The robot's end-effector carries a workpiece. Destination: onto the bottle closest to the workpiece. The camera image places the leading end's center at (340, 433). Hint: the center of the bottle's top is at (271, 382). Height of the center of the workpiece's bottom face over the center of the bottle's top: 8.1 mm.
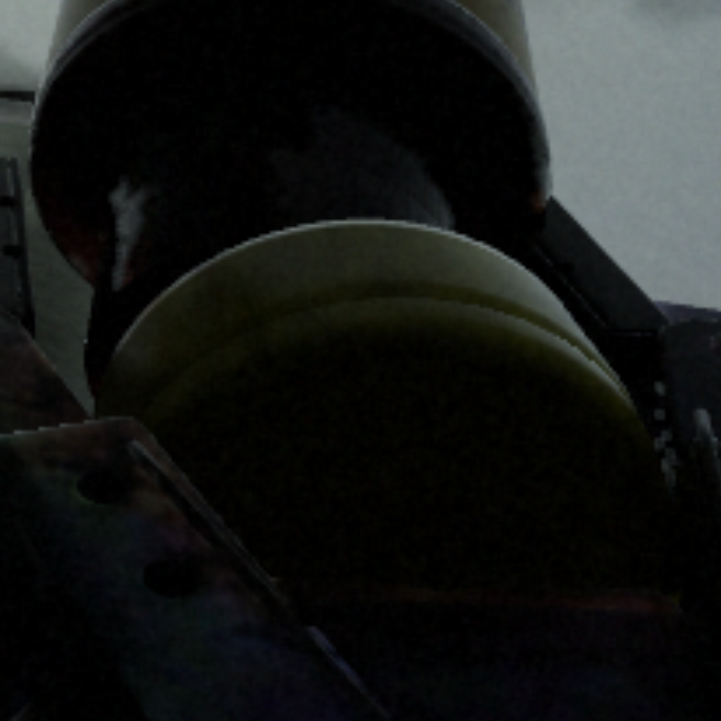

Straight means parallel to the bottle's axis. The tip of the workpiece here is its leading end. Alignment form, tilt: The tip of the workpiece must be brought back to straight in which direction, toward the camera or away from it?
The tip must be brought back 12° toward the camera.
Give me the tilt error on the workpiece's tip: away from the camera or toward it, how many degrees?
Away from the camera, 12°
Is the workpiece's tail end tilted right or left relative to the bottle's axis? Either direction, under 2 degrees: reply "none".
right
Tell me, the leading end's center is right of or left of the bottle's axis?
right
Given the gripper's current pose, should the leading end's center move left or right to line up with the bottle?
left
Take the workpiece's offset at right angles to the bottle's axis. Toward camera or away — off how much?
4 mm toward the camera.
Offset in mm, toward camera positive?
4 mm
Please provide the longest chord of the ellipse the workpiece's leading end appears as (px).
509
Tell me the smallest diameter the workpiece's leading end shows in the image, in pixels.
397
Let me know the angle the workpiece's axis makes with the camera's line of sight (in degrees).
41
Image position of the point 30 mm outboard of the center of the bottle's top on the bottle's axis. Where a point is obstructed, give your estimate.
(260, 715)
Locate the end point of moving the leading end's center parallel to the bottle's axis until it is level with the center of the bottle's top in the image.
(339, 355)
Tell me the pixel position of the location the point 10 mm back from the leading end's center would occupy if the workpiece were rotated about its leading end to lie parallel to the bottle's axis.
(341, 542)
